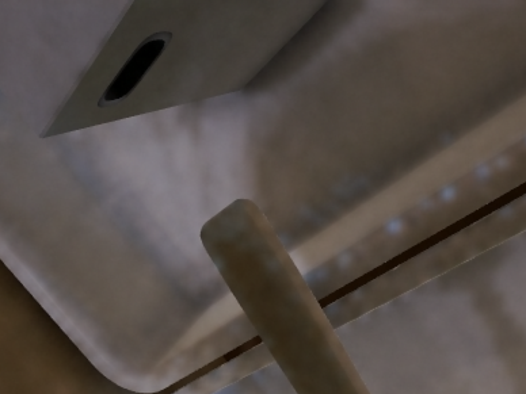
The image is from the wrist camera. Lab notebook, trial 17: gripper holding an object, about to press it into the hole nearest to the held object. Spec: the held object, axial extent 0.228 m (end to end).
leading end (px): x=220, y=211
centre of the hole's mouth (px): x=134, y=71
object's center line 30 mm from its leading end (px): x=303, y=344
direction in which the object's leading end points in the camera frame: [-0.51, -0.84, -0.16]
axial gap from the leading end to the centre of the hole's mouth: 31.3 mm
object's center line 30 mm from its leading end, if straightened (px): x=313, y=336
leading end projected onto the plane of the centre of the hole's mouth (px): x=111, y=63
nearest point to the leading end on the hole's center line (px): x=233, y=206
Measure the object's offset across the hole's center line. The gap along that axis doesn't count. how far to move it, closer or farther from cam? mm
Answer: farther, 8.9 mm
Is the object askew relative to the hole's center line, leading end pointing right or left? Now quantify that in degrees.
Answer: right, 5°
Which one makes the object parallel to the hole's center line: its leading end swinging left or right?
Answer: left
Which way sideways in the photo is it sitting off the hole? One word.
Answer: left
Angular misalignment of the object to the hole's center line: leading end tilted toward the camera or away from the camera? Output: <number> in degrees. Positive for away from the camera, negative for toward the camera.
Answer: 2
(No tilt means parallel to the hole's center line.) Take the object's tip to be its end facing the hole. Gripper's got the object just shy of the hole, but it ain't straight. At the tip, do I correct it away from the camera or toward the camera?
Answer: Toward
